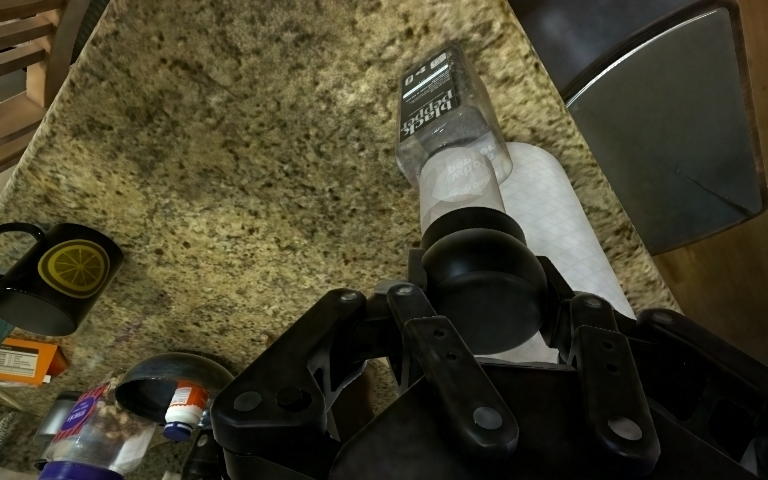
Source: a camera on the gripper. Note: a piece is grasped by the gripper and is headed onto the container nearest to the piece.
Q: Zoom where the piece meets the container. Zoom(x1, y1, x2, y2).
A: zoom(320, 170, 540, 390)
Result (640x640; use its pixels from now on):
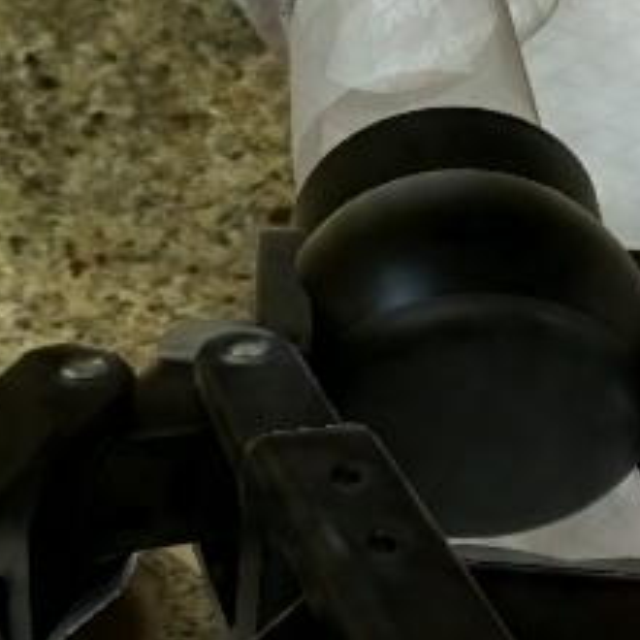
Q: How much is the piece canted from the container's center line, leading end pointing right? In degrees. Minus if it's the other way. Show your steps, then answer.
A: Leading end at (441, 231)
30 mm back along its center line: (460, 368)
If it were straight, that would be at (465, 384)
The difference has a component of 3.4 px left
At about 7.39 px/mm, that's 3.4 / 7.39 = 0.5 mm
Its tail end leans asin(0.5 / 30) = 1° that way, so its leading end points right
Answer: 1
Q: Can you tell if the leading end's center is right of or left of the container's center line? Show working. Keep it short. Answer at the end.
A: Leading end at (441, 231), container at (417, 169)
Gap along the axis ≈ 14.7 mm
Pushed straight on, it lands at (431, 169)
Its miss has a component of 13.0 px right
Scale that way ≈ 6.08 px/mm
Offset = 13.0 / 6.08 = 2.1 mm
Answer: Right
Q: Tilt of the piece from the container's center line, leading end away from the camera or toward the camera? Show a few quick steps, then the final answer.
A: If it were straight, the piece would be seen about 46° from end-on
It's seen about 39° from end-on
Its tail end leans 46 - 39 = 7° toward the camera, so its leading end points away from the camera
Answer: Away
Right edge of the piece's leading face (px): (598, 210)
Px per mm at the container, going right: 6.1
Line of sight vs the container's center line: 43 degrees
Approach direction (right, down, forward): [0.05, -0.69, 0.72]
